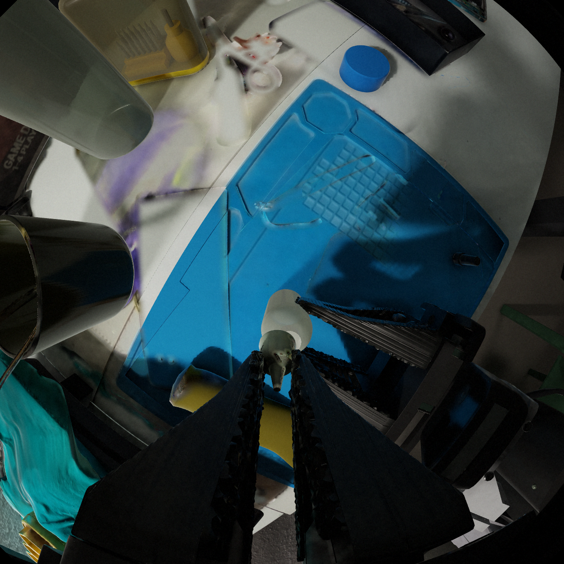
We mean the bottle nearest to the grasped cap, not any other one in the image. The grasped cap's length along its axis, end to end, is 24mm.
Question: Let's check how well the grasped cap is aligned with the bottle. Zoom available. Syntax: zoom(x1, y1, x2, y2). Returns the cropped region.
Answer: zoom(200, 270, 340, 410)
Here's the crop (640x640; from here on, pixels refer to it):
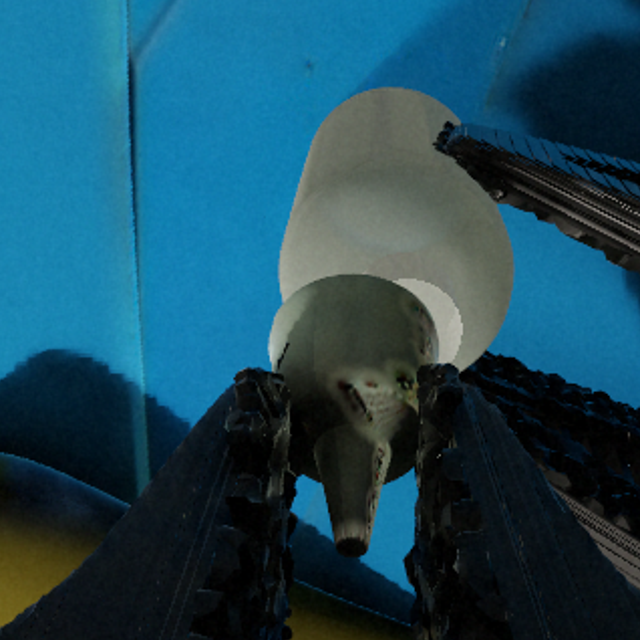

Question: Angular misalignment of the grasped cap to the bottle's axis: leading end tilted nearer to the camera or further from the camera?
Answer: Nearer

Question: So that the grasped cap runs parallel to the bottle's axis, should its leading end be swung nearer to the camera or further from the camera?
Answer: Further

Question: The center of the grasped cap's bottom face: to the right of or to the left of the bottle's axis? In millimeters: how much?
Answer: 5 mm left

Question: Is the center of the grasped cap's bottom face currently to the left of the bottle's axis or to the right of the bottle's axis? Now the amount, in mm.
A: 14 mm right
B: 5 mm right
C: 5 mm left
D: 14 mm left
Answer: C

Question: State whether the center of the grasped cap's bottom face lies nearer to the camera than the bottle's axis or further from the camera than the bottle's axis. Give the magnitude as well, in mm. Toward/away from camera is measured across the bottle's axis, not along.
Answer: 3 mm nearer

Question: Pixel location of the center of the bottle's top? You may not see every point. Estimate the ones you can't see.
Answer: (407, 331)

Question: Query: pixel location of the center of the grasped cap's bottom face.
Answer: (354, 340)

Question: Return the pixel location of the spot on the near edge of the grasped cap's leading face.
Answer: (351, 272)

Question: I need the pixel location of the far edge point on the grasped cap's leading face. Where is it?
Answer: (356, 402)

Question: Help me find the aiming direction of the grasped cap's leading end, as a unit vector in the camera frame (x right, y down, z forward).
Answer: [0.00, -0.45, 0.89]

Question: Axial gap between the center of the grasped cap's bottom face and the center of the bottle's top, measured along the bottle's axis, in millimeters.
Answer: 11 mm

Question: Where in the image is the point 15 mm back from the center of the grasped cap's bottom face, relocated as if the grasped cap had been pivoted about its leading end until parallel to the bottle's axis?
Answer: (351, 408)

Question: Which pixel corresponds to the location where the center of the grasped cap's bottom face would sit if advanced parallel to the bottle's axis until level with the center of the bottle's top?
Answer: (356, 301)

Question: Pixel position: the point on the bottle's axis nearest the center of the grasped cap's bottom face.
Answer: (410, 373)
